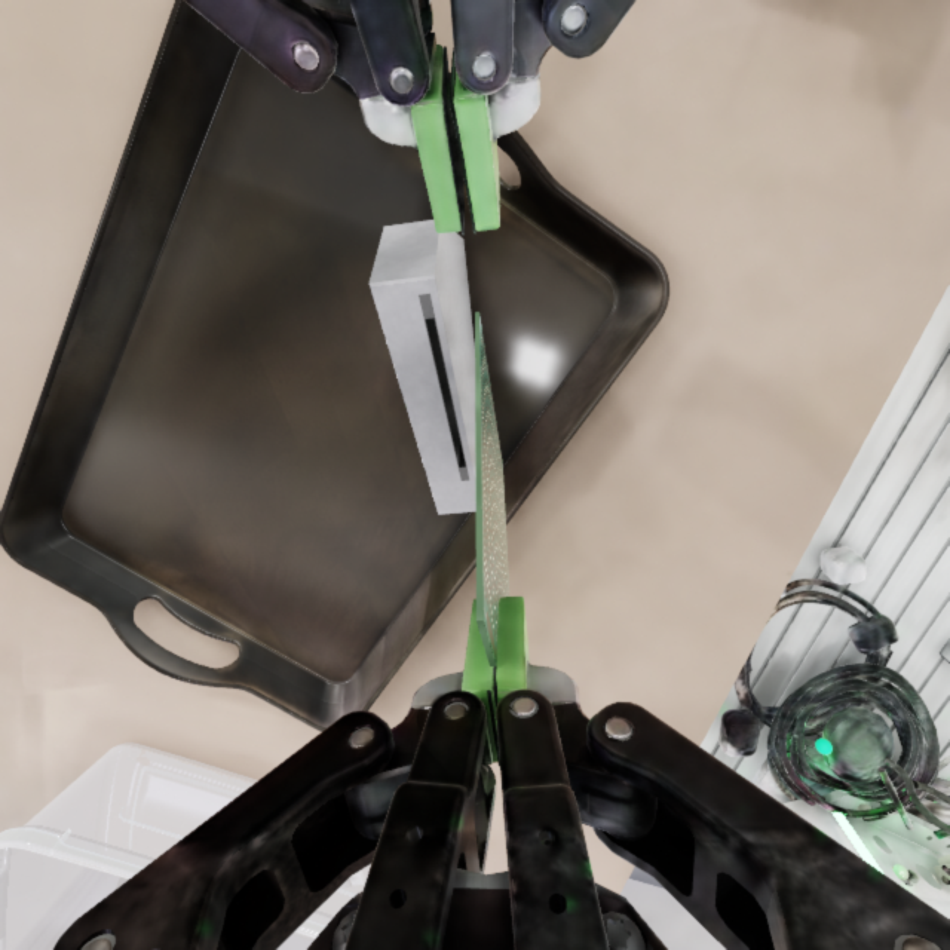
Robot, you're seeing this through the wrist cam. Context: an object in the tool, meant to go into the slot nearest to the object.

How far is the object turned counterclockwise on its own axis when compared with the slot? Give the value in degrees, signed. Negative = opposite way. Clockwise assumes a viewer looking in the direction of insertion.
1

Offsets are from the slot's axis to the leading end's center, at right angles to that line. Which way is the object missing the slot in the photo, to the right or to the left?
It's missing it to the right.

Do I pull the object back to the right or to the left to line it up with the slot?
left

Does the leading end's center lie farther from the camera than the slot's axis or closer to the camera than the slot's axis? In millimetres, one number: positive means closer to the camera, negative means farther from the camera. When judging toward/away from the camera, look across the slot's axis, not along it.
6.9

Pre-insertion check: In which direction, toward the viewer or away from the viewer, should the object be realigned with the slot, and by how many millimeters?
Away from the viewer, 6.9 mm

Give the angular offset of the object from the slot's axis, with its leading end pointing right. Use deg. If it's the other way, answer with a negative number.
0

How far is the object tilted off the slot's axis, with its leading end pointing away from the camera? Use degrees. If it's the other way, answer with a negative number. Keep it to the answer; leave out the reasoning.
1

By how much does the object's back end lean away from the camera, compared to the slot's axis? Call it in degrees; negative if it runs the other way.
-1
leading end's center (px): [490, 398]
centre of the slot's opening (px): [448, 402]
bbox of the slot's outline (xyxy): [425, 318, 466, 467]
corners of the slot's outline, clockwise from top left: [425, 319], [434, 318], [466, 467], [459, 467]
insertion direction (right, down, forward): [0.00, -0.74, 0.67]
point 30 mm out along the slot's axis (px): [445, 452]
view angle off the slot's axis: 40°
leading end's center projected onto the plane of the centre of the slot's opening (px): [490, 390]
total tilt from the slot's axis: 1°
